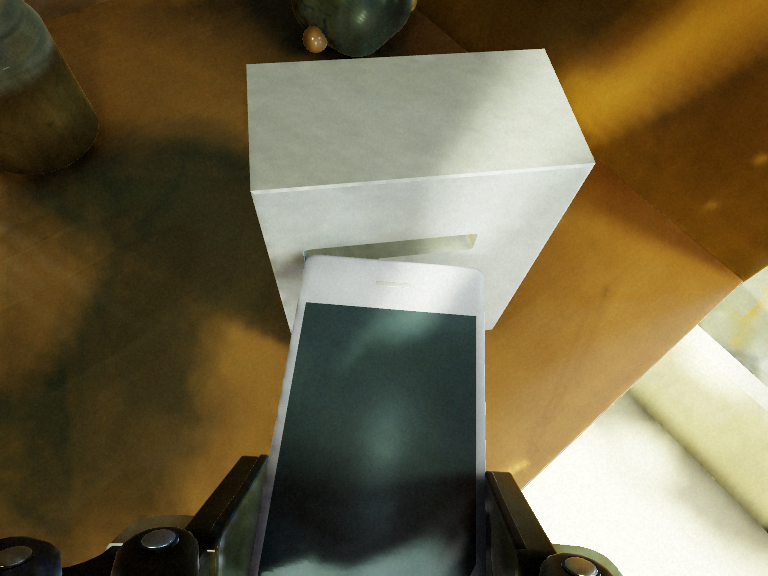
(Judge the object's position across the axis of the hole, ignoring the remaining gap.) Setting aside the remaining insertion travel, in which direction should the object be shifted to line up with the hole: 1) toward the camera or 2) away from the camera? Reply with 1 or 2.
2
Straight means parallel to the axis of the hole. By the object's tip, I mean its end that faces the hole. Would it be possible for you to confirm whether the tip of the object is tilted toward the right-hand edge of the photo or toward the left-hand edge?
It is tilted toward the right-hand edge.
